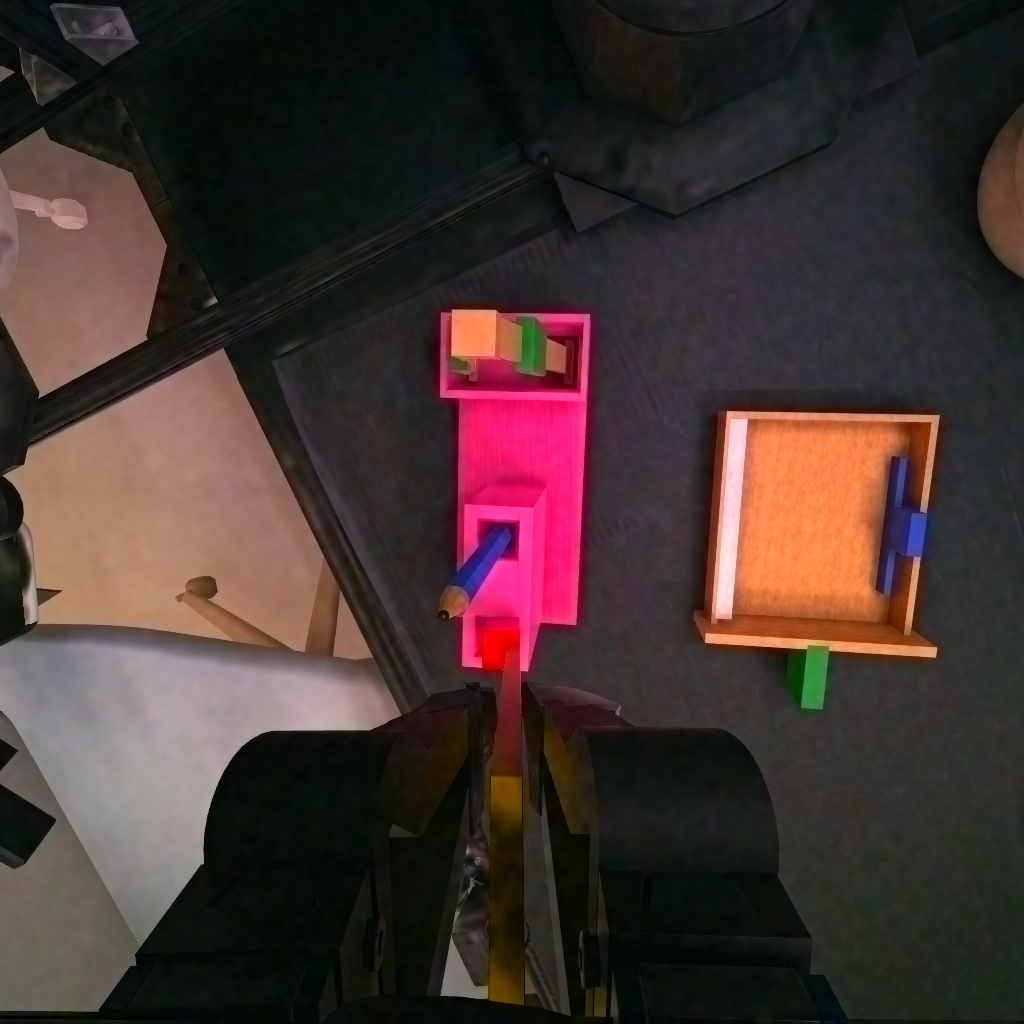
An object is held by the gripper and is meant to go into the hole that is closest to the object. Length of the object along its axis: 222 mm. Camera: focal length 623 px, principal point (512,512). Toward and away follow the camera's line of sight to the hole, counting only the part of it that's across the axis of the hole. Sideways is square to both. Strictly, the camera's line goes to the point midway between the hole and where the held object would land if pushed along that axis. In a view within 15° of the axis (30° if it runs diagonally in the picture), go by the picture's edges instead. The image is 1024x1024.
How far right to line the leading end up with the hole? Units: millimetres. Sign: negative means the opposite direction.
-3.2

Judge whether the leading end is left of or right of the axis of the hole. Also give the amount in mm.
right, 3.2 mm

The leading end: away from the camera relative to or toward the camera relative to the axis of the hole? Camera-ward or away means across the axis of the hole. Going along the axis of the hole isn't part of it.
toward

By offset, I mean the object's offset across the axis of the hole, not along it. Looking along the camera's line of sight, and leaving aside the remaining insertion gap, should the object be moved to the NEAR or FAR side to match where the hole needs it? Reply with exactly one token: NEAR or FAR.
FAR

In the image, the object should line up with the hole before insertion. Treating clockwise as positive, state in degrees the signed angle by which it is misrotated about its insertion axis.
-3°

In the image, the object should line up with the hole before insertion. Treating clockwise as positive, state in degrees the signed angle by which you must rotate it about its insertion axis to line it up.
+3°

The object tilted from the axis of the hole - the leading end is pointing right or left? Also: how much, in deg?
left, 1 deg

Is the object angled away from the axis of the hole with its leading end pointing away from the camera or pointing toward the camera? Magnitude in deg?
away, 16 deg

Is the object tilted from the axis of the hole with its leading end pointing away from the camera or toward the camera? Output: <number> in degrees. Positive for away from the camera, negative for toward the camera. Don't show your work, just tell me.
16
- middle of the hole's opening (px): (495,637)
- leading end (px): (504,632)
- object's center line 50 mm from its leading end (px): (501,646)
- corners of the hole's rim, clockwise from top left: (474,614), (517,617), (516,659), (473,656)
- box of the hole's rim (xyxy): [473, 614, 517, 659]
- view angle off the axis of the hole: 23 deg
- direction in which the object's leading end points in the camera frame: [0.01, 0.08, 1.00]
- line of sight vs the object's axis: 7 deg
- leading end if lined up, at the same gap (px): (493,641)
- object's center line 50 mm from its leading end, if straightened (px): (487,675)
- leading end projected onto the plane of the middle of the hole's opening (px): (506,628)
